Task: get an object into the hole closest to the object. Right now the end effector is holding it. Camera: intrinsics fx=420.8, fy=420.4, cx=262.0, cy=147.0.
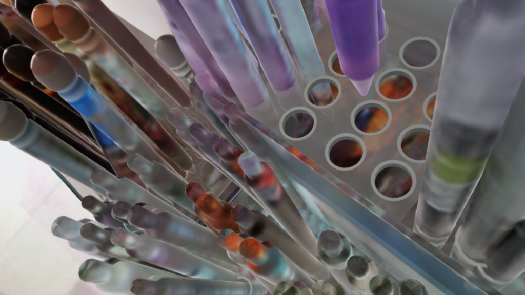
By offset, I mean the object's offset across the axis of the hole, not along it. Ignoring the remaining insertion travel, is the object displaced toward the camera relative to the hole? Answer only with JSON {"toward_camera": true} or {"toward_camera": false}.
{"toward_camera": true}
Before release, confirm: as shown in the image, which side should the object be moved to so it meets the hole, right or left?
Right
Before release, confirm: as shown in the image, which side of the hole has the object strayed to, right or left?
Left
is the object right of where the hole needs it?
no
